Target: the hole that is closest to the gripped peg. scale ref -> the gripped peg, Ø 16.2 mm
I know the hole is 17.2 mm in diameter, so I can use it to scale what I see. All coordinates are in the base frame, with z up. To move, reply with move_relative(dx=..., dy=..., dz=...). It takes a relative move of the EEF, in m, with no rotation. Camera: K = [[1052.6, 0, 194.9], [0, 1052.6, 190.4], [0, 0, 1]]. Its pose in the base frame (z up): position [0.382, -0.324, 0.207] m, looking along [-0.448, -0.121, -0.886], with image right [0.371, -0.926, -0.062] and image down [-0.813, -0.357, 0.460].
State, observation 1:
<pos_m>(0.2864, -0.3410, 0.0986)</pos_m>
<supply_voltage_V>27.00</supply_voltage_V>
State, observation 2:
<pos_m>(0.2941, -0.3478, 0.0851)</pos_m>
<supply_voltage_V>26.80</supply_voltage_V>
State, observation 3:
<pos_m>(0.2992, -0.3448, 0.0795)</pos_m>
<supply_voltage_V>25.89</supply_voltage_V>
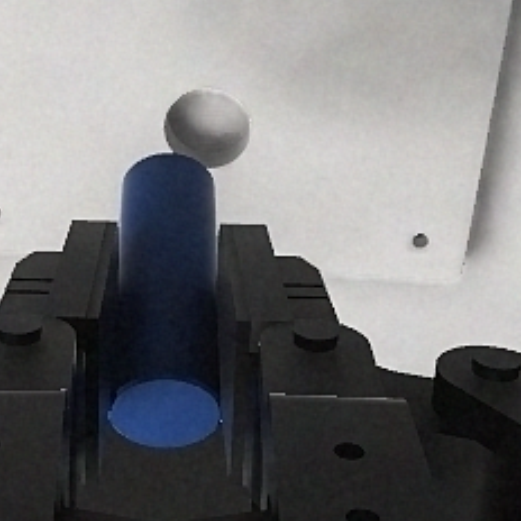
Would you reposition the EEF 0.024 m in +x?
move_relative(dx=0.0240, dy=0.0000, dz=0.0000)

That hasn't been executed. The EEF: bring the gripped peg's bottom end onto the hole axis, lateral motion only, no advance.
move_relative(dx=0.0002, dy=-0.0056, dz=0.0000)

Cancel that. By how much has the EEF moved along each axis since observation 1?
(0.0128, -0.0038, -0.0191)
